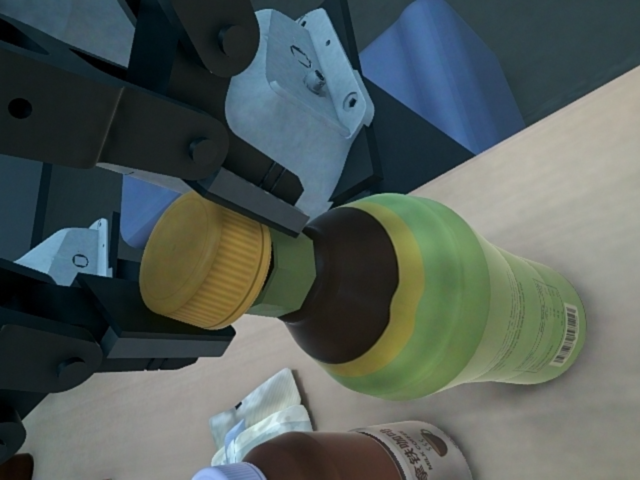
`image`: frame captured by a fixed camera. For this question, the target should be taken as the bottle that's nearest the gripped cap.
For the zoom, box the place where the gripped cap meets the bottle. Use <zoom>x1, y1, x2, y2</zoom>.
<zoom>120, 160, 320, 360</zoom>
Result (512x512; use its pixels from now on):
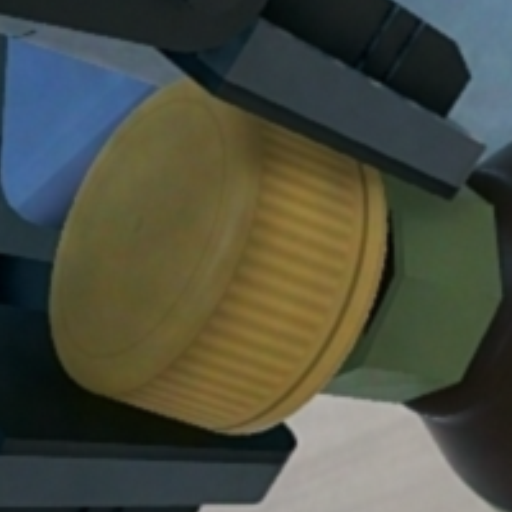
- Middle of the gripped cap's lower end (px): (280, 277)
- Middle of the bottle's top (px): (326, 264)
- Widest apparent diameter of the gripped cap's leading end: 323 px
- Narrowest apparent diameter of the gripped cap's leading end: 185 px
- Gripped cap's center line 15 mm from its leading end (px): (151, 228)
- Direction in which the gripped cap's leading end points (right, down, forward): [0.64, 0.34, 0.69]

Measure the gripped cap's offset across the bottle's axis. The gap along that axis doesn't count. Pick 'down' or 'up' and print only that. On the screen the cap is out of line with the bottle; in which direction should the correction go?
up

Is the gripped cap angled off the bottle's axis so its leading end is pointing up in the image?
No

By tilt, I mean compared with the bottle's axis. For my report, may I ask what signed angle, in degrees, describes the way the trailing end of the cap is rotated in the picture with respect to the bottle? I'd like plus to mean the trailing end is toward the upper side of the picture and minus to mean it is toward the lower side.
+8°

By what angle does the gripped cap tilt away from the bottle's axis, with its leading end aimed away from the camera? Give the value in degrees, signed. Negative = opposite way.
3

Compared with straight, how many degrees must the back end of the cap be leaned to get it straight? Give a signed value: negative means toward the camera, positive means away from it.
+3°

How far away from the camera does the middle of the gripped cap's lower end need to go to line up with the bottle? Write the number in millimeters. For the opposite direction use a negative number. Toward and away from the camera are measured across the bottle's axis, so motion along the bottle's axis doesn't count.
2

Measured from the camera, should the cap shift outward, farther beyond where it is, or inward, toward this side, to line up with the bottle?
Outward
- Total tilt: 8°
